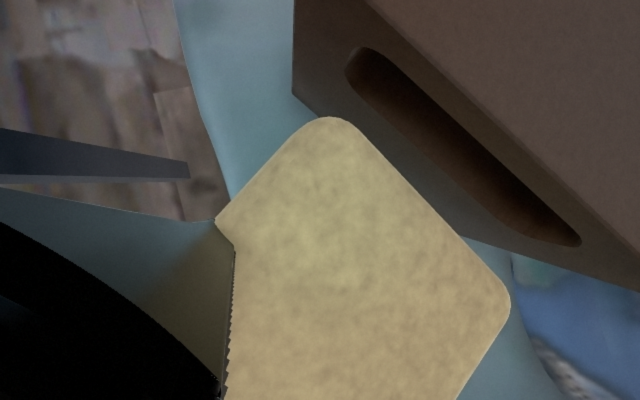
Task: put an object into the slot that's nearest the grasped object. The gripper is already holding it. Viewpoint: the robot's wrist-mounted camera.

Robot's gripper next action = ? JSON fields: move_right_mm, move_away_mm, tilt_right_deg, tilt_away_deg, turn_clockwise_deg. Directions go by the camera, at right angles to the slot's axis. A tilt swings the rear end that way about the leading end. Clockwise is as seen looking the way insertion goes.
{"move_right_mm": -0.9, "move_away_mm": -0.1, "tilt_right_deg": -1, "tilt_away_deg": 10, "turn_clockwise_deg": -8}

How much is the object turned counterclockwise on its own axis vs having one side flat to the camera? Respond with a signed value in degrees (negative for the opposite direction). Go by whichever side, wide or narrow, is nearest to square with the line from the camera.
-28.6
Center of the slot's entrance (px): (453, 155)
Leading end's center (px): (416, 206)
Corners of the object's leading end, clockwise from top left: (319, 125), (347, 107), (517, 289), (463, 272)
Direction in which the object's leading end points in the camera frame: [0.64, -0.75, 0.18]
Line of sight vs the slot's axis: 69.3°
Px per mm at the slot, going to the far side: 1.6
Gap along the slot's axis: 0.0148 m
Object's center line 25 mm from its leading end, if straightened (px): (348, 289)
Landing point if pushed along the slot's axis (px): (456, 157)
